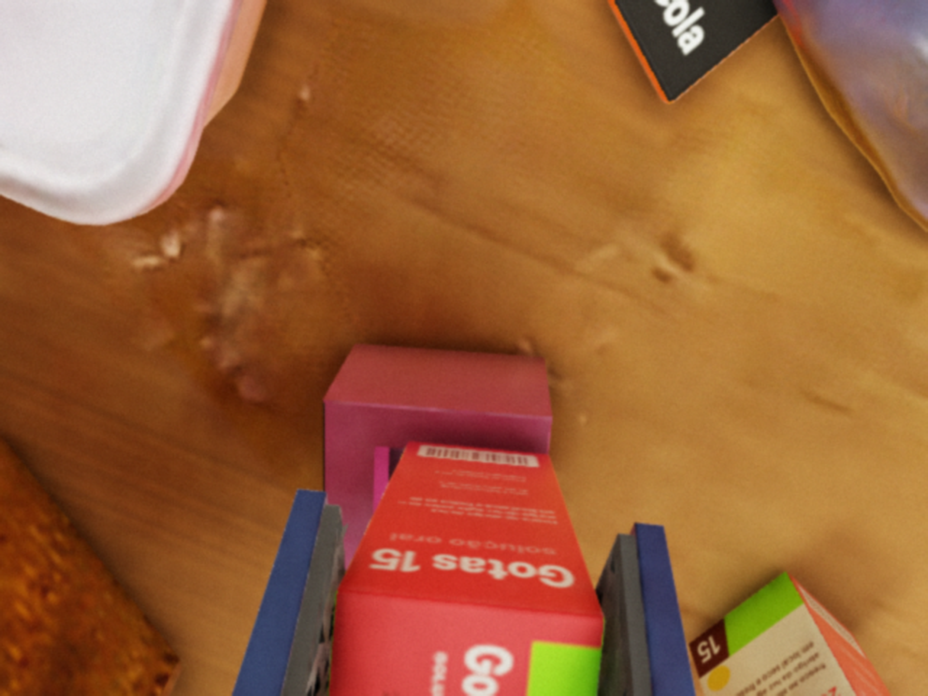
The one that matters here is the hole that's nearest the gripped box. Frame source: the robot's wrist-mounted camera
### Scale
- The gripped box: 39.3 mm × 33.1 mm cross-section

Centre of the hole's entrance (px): (441, 524)
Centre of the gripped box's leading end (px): (471, 529)
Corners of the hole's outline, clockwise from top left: (374, 446), (516, 456), (503, 598), (371, 587)
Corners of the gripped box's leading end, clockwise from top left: (408, 440), (549, 454), (533, 616), (394, 602)
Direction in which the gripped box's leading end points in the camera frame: [0.03, -0.09, 1.00]
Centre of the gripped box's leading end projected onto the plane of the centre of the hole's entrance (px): (472, 512)
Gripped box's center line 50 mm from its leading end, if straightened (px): (458, 684)
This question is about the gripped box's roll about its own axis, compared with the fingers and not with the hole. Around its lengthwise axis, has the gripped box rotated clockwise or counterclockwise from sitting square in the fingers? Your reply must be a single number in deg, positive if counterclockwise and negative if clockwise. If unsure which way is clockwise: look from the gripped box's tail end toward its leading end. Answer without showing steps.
0.7
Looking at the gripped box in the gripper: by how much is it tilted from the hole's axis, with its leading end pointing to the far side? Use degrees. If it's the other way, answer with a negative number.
13.7
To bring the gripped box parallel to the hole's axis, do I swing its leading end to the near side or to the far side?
Near side
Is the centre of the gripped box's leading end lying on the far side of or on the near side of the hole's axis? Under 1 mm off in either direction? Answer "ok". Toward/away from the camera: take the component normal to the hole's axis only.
Near side
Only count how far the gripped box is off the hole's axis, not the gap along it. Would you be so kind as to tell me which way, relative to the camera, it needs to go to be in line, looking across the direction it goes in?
Away from the camera
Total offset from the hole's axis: 8.4 mm
